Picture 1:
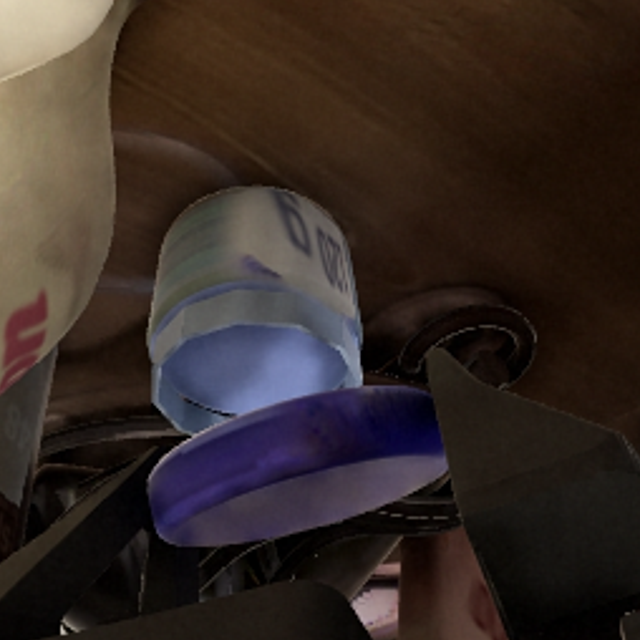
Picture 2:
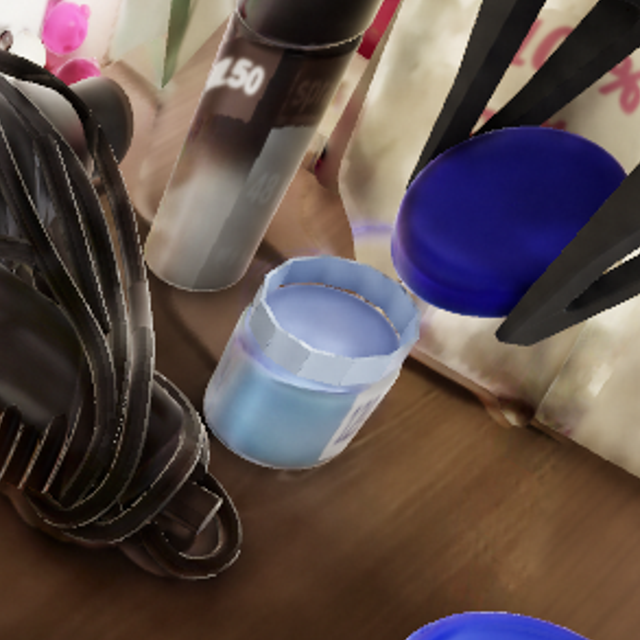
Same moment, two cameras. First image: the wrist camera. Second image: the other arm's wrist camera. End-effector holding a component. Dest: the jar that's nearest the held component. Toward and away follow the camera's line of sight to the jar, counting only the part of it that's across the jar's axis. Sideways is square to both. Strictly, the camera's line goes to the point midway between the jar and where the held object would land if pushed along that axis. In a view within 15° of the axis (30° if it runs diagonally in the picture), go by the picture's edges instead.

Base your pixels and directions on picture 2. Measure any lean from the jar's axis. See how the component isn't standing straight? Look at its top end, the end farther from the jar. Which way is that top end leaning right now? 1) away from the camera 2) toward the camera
2
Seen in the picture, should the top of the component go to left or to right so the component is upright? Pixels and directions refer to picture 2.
right
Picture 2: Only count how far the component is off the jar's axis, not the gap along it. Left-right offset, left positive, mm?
-30 mm
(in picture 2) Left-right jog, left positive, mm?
30 mm
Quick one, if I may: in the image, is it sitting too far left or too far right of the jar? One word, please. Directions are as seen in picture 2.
right
